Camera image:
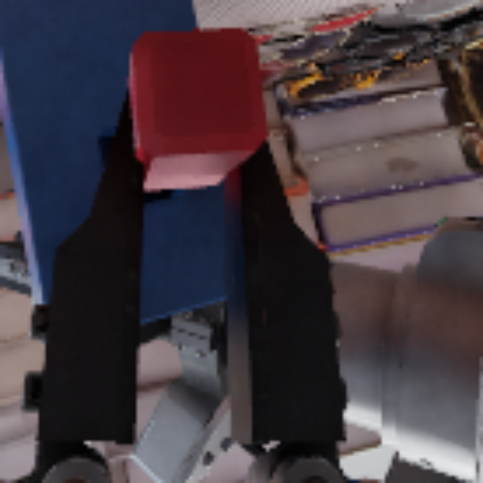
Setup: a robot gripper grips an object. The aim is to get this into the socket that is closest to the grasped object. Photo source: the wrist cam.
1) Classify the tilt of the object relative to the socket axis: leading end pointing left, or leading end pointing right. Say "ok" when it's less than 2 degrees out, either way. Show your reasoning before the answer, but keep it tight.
Leading end at (174, 141)
30 mm back along its center line: (189, 110)
If it were straight, that would be at (219, 111)
The difference has a component of 29.5 px left
At about 5.24 px/mm, that's 29.5 / 5.24 = 5.6 mm
Its back end leans asin(5.6 / 30) = 11° that way, so its leading end points right
So: right
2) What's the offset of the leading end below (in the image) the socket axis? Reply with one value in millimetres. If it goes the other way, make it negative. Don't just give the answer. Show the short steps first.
Leading end at (174, 141), socket at (143, 161)
Gap along the axis ≈ 28.2 mm
Pushed straight in, it lands at (145, 161)
Its miss has a component of 0.0 px toward the bottom of the picture
Scale that way ≈ 3.8 px/mm
Offset = 0.0 / 3.8 = 0.0 mm
So: 0.0
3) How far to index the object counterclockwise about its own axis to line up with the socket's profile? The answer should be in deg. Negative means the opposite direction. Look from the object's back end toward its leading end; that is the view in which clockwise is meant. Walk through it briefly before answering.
Across its leading end, its midline runs from (128, 144) to (220, 138)
Matched to the socket, that would run from (129, 151) to (218, 131)
So it's rolled about 9° clockwise
So: 9
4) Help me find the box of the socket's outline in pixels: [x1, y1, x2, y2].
[95, 115, 190, 210]
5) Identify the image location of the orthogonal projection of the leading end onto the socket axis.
(172, 141)
